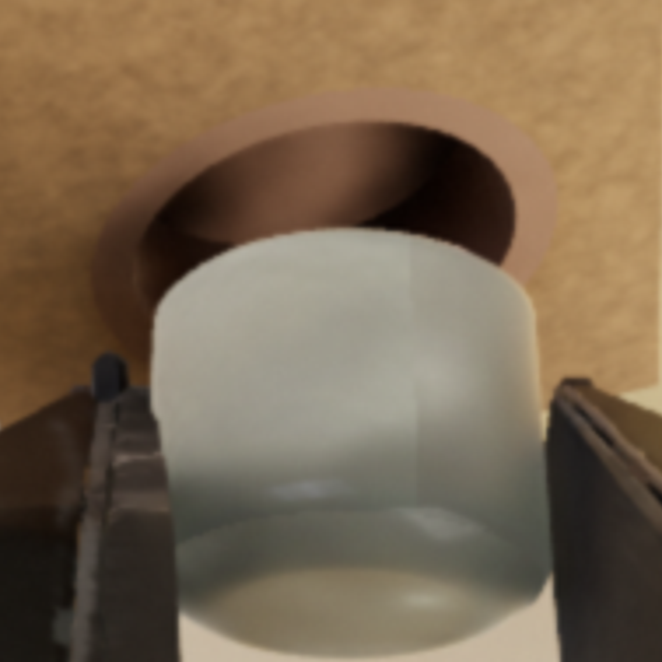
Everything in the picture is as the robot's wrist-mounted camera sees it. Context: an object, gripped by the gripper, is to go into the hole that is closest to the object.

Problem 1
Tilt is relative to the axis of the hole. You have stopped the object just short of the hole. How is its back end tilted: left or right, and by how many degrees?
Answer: Left, 11°

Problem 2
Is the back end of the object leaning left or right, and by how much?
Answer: Left, 11°

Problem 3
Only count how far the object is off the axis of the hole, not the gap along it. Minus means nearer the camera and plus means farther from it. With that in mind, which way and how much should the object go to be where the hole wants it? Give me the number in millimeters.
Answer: +1.8 mm

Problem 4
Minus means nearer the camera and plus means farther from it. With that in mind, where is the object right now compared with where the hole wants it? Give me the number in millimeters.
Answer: -1.8 mm

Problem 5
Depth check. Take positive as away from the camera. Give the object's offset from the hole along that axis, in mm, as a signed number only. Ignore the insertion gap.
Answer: -1.8

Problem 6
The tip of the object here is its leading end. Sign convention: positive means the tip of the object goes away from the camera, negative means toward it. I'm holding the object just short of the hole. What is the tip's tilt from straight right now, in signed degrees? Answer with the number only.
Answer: -6
